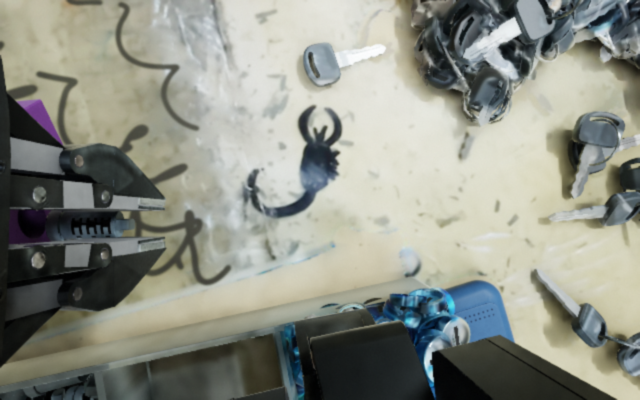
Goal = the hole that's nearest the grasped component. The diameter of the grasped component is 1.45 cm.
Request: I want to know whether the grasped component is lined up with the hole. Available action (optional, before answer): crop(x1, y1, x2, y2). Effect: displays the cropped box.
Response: crop(0, 120, 190, 310)
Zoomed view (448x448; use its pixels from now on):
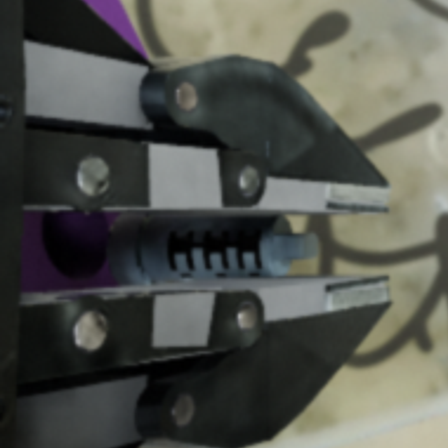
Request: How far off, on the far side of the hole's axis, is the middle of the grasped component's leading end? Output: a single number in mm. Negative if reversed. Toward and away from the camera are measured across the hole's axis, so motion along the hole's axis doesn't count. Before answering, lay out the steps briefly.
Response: Leading end at x=128, y=248, hole at x=77, y=233
Gap along the axis ≈ 11.3 mm
Pushed straight in, it lands at x=63, y=256
Its miss has a component of 16.7 px towards the camera
Scale that way ≈ 3.96 px/mm
Offset = 16.7 / 3.96 = 4.2 mm
Answer: -4.2
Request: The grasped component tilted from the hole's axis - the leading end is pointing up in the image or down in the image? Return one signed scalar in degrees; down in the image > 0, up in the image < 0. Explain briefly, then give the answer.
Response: Leading end at x=128, y=248
30 mm back along its center line: x=305, y=246
If it were straight, that would be at x=297, y=228
The difference has a component of 19.1 px down in the image
At about 5.33 px/mm, that's 19.1 / 5.33 = 3.6 mm
Its tail end leans asin(3.6 / 30) = 7° that way, so its leading end points up in the image
Answer: -7
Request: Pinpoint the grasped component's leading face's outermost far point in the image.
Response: x=150, y=245
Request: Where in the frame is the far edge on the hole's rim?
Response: x=109, y=230
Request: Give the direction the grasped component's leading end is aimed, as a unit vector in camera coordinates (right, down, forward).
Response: [-0.99, 0.00, -0.17]
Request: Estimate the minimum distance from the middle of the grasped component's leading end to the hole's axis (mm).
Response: 5.7 mm
